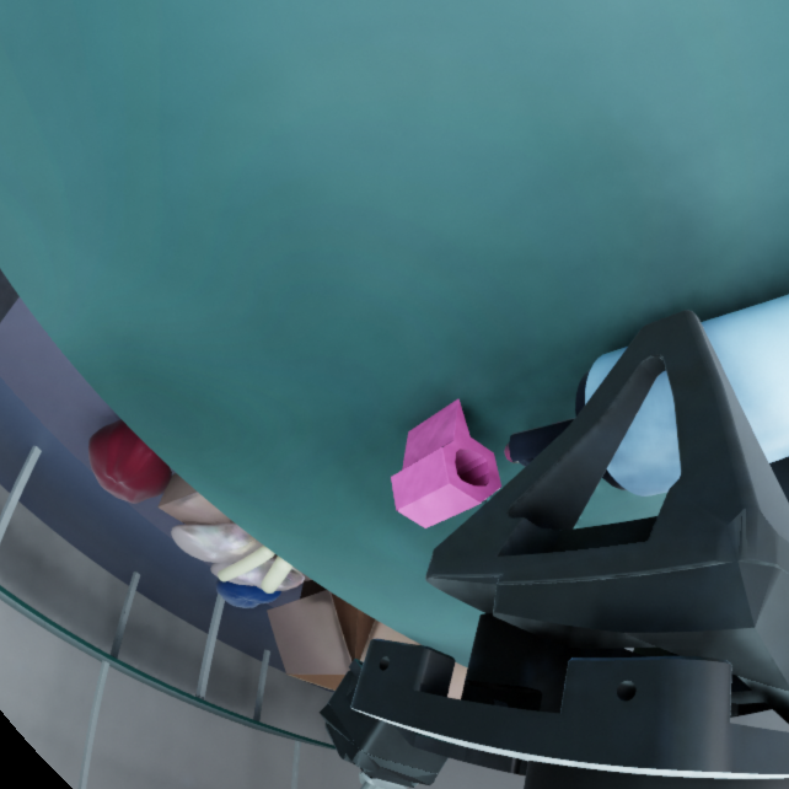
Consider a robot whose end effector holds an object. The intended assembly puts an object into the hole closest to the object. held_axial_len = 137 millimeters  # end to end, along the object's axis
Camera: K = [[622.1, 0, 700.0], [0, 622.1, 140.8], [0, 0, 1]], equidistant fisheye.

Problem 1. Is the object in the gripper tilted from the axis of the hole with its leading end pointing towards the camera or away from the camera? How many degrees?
2 degrees towards

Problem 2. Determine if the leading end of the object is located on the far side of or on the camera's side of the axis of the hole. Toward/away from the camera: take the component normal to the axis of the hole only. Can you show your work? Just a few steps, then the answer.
Leading end at x=507, y=453, hole at x=472, y=467
Gap along the axis ≈ 6.5 mm
Pushed straight in, it lands at x=495, y=460
Its miss has a component of 22.9 px away from the camera
Scale that way ≈ 2.33 px/mm
Offset = 22.9 / 2.33 = 9.8 mm
Answer: Far side

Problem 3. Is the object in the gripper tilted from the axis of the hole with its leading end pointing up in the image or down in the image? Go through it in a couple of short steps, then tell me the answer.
Leading end at x=507, y=453
50 mm back along its center line: x=648, y=419
If it were straight, that would be at x=627, y=385
The difference has a component of 39.6 px down in the image
At about 3.81 px/mm, that's 39.6 / 3.81 = 10.4 mm
Its rear end leans asin(10.4 / 50) = 12° that way, so its leading end points up in the image
Answer: Up

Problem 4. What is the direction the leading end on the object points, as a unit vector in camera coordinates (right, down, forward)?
[-0.87, 0.42, 0.26]

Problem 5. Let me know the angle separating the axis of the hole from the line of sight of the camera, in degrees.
42
